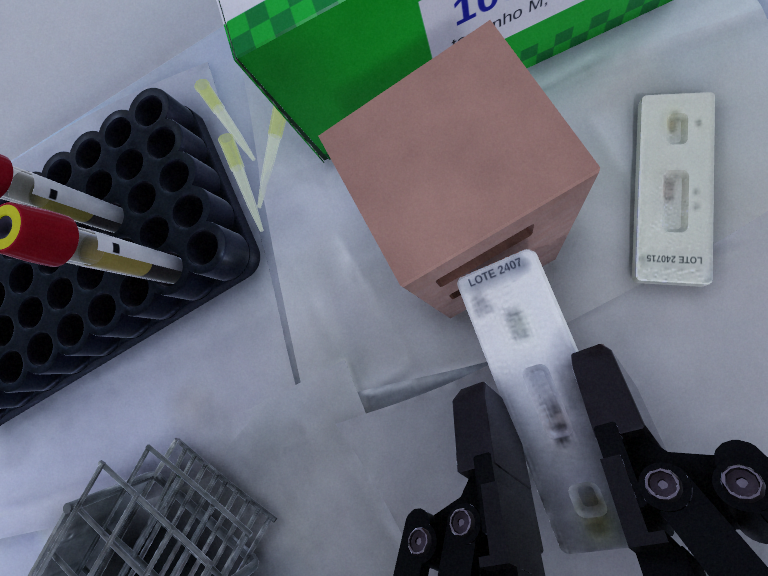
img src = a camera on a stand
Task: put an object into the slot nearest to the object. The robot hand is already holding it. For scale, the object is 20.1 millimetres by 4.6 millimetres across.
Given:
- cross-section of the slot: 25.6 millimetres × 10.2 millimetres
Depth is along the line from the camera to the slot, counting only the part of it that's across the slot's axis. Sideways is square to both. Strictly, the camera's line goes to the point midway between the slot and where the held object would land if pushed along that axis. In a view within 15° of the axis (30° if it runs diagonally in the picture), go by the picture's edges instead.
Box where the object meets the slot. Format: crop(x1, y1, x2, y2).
crop(260, 166, 670, 576)
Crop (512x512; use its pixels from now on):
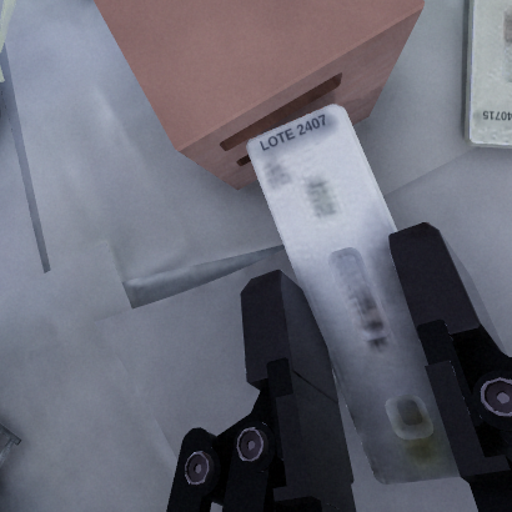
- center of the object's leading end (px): (291, 122)
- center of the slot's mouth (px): (280, 114)
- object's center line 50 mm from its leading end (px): (395, 375)
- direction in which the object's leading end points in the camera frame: [-0.33, -0.93, 0.18]
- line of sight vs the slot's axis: 78.1°
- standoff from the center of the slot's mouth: 1.6 mm
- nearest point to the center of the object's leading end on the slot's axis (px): (284, 120)
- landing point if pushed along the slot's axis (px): (287, 115)

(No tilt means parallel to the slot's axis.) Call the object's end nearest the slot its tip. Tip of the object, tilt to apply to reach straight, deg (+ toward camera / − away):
-2.5°

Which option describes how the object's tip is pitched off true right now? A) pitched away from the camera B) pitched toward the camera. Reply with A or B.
B

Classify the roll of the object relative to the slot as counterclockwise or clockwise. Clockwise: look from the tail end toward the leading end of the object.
counterclockwise

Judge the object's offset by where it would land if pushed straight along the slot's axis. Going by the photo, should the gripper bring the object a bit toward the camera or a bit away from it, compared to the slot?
A bit toward the camera, 4.7 mm.

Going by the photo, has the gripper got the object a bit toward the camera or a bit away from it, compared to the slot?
A bit away from the camera, 4.7 mm.

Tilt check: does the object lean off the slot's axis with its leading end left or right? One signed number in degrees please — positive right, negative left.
9.2

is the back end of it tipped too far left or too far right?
left
